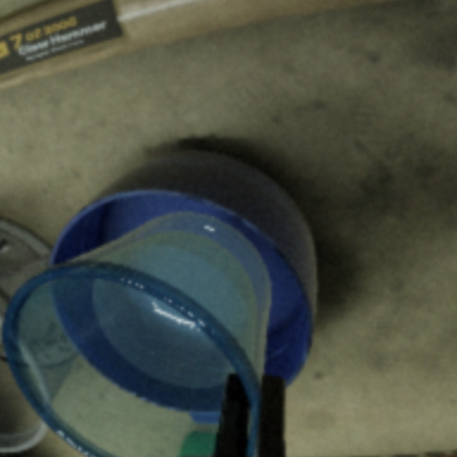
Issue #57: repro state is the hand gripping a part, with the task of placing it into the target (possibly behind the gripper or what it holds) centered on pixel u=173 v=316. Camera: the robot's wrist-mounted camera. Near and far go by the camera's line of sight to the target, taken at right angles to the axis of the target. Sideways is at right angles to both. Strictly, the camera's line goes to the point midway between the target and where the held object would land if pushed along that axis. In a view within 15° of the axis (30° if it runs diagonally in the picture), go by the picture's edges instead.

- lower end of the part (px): (200, 276)
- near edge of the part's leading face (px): (227, 221)
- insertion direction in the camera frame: [0.25, -0.57, 0.78]
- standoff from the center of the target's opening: 3.8 mm
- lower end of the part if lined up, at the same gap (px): (170, 322)
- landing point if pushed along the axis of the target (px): (203, 270)
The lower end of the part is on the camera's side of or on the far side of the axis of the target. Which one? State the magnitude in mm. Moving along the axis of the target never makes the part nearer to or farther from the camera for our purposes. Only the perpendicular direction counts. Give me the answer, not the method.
26.2 mm to the camera's side
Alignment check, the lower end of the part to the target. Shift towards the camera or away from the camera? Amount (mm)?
26.2 mm away
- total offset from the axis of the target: 26.3 mm
